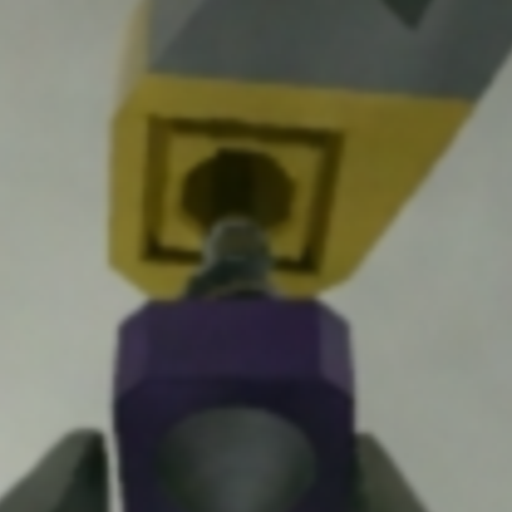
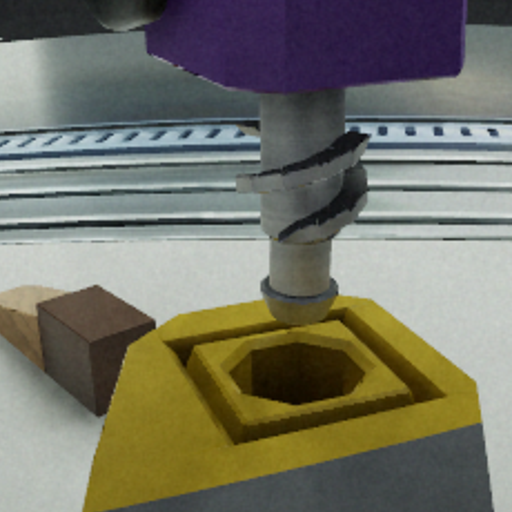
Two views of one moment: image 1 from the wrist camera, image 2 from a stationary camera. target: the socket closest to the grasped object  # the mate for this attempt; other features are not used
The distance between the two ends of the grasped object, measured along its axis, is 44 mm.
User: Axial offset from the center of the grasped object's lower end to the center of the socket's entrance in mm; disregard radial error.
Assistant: 5.1 mm

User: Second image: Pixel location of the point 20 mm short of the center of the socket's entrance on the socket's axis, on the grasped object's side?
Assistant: x=294, y=153

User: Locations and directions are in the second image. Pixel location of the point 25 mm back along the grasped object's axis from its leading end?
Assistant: x=302, y=36

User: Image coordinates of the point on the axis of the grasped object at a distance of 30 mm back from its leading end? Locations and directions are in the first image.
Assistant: x=235, y=433

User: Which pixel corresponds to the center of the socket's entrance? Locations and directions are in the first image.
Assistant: x=238, y=199

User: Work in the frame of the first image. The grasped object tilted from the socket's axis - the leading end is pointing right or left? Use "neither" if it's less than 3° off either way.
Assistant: neither

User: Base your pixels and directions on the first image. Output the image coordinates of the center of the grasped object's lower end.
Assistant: x=235, y=232

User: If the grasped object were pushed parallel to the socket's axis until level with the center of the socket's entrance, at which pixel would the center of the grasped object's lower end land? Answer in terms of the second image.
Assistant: x=298, y=363

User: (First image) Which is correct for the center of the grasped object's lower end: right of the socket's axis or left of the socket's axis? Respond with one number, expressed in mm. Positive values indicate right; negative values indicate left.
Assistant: -0.3

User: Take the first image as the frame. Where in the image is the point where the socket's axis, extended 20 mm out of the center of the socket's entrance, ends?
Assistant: x=239, y=330

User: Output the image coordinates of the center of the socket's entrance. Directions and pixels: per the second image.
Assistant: x=297, y=365

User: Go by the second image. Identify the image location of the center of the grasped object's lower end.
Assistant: x=298, y=313

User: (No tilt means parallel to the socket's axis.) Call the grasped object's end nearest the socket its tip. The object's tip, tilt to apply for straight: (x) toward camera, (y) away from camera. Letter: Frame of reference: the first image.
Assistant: x

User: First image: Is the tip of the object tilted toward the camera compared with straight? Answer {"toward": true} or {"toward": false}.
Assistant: {"toward": false}

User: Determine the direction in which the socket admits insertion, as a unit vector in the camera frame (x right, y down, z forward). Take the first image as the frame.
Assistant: [-0.04, -0.72, 0.69]

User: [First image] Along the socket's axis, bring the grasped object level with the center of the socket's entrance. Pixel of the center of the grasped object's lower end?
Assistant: x=235, y=201
